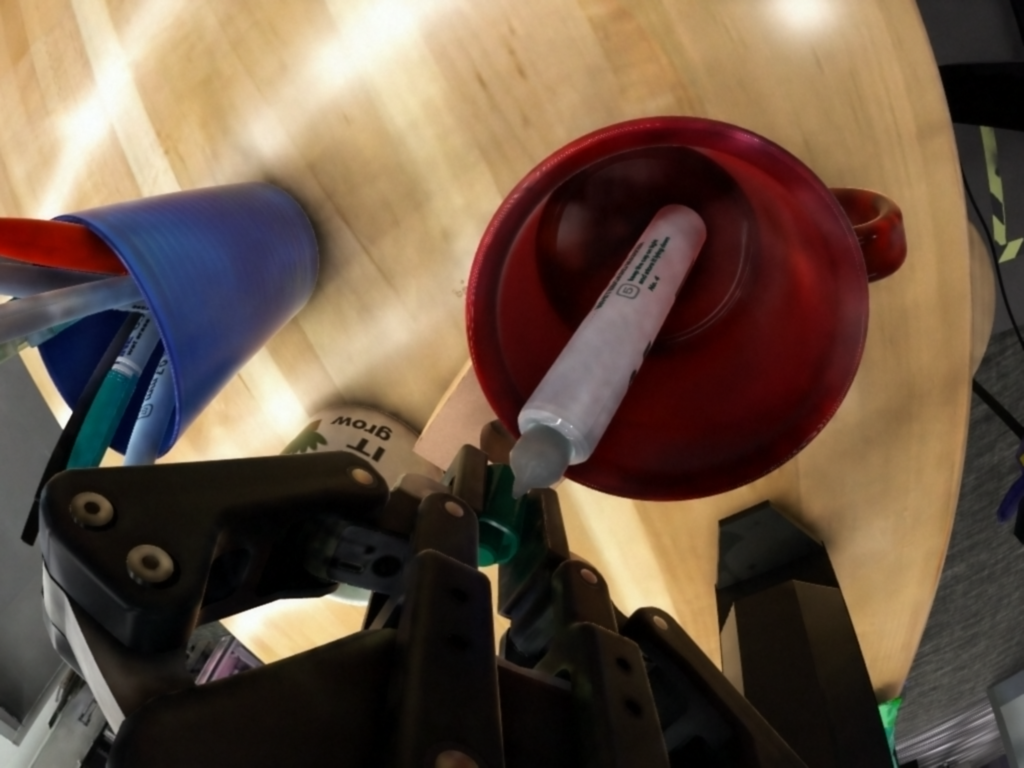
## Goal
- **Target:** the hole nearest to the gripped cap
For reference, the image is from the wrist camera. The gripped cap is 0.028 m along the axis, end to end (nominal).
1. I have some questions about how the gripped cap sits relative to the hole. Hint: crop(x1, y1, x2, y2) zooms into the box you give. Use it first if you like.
crop(360, 330, 670, 640)
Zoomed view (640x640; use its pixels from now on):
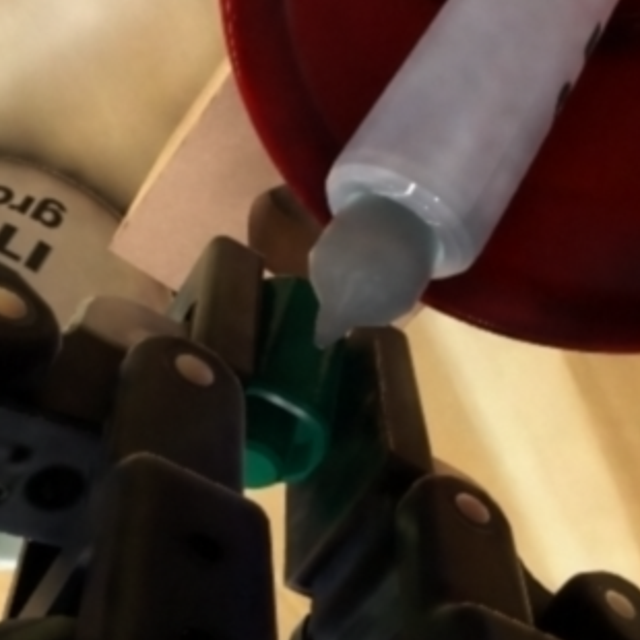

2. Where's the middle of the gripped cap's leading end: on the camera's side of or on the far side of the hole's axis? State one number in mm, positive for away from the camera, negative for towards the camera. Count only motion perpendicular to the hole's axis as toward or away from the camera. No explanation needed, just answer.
-7.7

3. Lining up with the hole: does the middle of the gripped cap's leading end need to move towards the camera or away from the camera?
Away

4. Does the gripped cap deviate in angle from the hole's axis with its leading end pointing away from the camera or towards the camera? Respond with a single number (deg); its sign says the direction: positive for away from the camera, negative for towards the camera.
-1

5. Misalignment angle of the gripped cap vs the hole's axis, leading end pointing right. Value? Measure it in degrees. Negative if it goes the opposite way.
1

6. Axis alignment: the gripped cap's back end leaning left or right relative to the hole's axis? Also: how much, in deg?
Left, 1°

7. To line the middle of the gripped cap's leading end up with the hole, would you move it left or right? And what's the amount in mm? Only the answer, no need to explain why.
Left, 0.3 mm

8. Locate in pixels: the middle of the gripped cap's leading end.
(292, 318)

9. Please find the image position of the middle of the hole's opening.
(313, 237)

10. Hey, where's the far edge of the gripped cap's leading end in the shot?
(280, 357)

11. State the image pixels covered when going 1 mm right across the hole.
6.1

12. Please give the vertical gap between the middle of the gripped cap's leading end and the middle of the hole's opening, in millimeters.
29.0 mm

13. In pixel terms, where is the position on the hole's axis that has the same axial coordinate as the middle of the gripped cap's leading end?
(278, 356)

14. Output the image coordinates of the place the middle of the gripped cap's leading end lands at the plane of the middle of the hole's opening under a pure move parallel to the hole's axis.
(326, 201)
